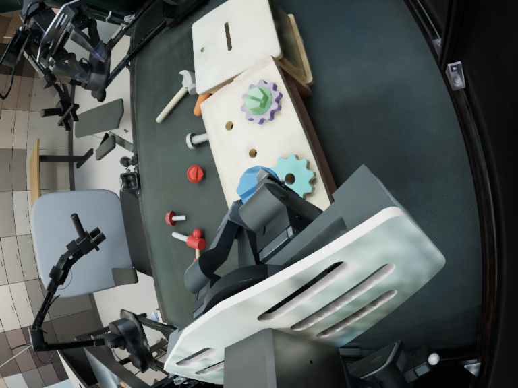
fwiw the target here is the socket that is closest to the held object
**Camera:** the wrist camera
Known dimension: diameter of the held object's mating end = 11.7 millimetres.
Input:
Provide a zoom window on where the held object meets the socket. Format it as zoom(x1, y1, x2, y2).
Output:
zoom(230, 130, 330, 230)
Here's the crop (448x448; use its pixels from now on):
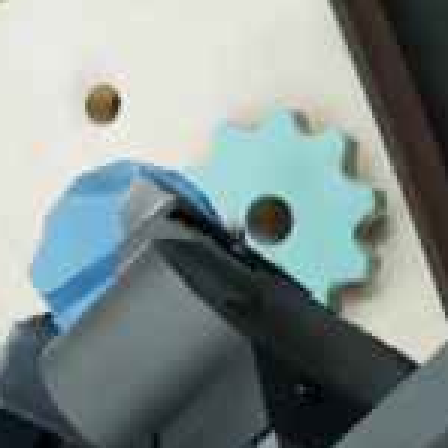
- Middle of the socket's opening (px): (268, 220)
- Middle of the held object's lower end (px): (222, 235)
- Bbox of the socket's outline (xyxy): [245, 195, 292, 246]
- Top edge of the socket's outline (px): (268, 194)
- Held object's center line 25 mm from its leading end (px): (176, 248)
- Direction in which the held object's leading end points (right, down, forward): [0.41, -0.14, 0.90]
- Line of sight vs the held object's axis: 21°
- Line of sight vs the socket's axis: 26°
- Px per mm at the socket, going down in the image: 4.3
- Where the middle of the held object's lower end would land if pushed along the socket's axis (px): (286, 234)
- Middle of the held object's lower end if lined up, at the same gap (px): (202, 219)
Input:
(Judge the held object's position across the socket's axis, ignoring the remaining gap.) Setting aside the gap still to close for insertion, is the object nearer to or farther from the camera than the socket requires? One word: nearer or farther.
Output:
nearer
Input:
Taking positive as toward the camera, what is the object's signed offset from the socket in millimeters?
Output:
+4.5 mm
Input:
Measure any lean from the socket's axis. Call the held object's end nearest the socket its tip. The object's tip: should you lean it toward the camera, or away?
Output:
toward
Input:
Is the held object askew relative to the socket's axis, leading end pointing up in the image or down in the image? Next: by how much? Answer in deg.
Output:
5° up
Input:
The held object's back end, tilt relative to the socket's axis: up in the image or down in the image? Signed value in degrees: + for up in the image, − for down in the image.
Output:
-5
